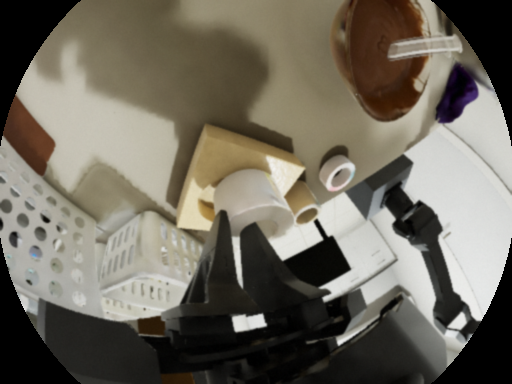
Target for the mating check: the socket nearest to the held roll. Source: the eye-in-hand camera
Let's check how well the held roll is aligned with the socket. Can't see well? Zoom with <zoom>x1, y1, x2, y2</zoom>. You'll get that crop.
<zoom>170, 110, 350, 290</zoom>
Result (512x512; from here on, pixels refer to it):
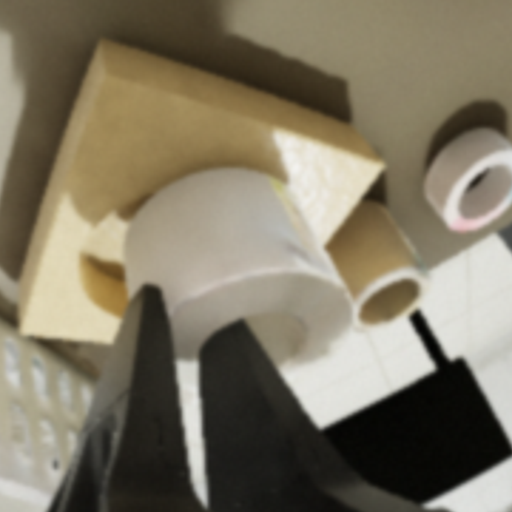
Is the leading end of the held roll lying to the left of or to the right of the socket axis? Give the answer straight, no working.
right
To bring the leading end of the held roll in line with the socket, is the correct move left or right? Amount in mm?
left, 14.8 mm
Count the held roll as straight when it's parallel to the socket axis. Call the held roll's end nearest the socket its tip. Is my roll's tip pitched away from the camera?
Yes.
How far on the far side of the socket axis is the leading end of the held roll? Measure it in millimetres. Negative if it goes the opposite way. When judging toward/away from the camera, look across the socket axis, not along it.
-6.4
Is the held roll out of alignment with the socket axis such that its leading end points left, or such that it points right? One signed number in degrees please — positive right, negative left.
1
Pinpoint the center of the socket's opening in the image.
[174, 264]
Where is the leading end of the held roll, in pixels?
[215, 245]
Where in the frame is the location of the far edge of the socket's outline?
[194, 316]
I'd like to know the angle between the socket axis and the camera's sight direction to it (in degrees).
48 deg
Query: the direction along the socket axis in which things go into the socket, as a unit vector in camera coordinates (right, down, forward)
[-0.29, -0.68, 0.67]
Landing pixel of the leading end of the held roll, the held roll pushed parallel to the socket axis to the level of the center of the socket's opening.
[213, 238]
